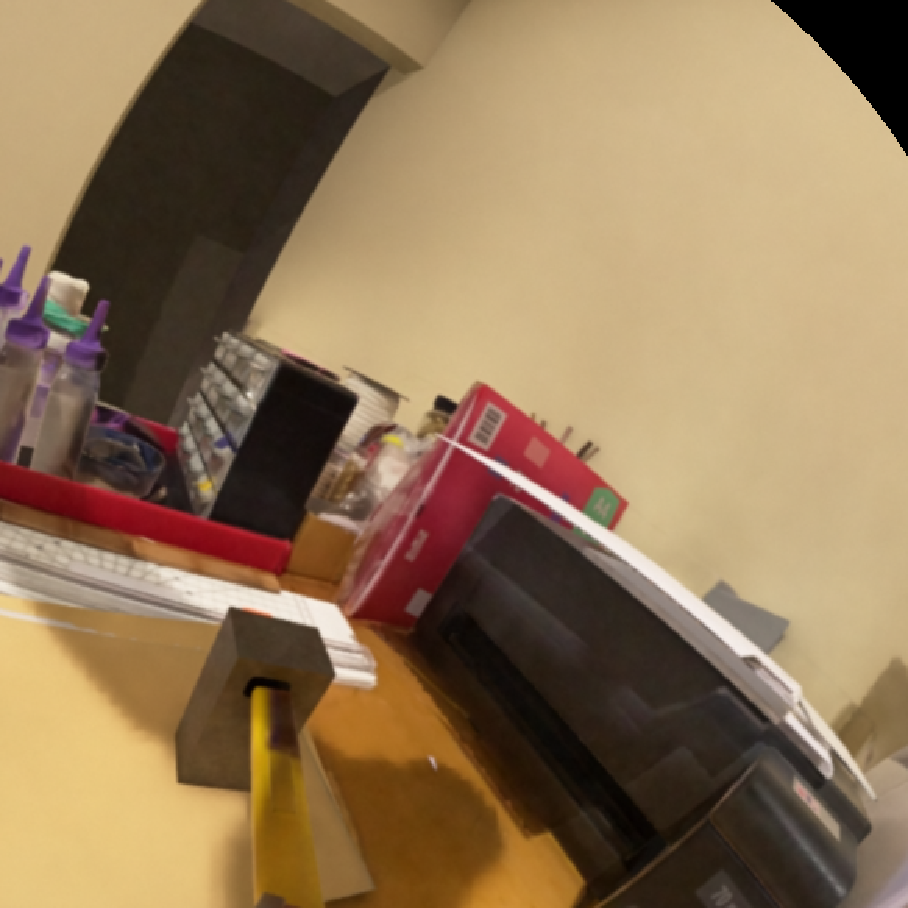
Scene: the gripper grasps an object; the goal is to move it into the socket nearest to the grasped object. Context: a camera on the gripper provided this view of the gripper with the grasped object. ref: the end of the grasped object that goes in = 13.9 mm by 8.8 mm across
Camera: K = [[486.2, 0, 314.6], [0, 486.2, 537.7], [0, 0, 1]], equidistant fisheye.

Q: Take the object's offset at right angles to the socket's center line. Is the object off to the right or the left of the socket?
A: It's off to the right.
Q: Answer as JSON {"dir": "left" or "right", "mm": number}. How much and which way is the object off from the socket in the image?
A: {"dir": "right", "mm": 1}
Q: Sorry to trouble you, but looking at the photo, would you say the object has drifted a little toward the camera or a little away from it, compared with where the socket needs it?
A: away
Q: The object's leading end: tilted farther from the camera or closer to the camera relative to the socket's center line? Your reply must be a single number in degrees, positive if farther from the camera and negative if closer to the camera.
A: +14
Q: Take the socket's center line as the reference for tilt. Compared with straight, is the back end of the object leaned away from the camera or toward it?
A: Toward the camera
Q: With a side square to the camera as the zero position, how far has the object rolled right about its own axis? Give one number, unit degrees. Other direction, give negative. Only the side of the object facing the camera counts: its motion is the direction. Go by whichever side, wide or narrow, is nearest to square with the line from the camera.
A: +13
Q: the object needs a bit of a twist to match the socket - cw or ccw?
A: cw
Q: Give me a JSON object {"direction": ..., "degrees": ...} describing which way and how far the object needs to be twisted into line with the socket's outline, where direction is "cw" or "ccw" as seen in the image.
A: {"direction": "cw", "degrees": 11}
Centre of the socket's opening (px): [267, 689]
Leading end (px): [271, 696]
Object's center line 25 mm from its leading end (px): [274, 740]
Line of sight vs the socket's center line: 46 degrees
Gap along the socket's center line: 1 mm
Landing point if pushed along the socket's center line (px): [270, 693]
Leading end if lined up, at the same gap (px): [267, 692]
